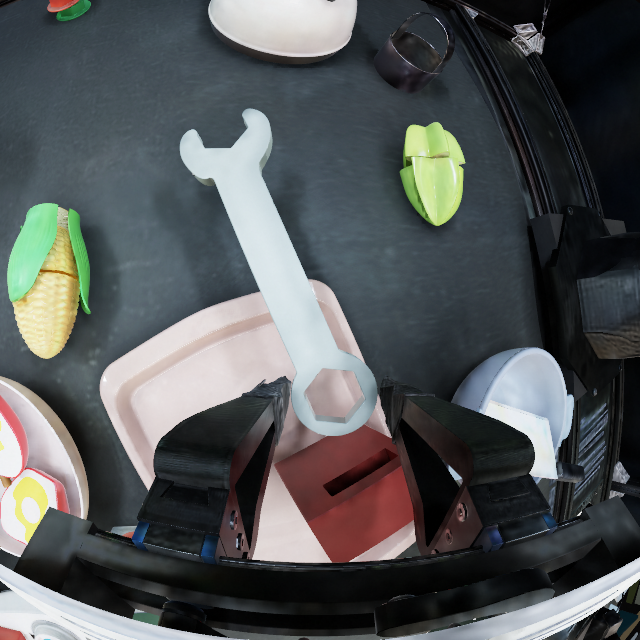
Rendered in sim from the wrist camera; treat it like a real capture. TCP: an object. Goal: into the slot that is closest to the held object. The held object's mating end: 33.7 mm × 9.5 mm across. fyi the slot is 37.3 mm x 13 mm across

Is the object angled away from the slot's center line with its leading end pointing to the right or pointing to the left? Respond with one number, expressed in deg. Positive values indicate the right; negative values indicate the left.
1
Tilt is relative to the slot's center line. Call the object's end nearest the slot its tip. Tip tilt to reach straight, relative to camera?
3° away from the camera.
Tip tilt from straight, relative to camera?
3° toward the camera.
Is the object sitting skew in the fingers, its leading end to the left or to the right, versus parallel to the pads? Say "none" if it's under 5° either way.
Right
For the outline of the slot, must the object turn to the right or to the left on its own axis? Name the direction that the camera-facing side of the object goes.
Right
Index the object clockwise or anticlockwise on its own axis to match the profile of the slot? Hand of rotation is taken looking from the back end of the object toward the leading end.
Anticlockwise
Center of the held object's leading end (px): (350, 429)
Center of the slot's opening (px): (360, 471)
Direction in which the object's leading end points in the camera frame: [0.41, 0.91, 0.03]
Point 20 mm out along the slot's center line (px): (345, 438)
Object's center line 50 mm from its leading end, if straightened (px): (307, 328)
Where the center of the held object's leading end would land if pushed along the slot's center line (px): (367, 468)
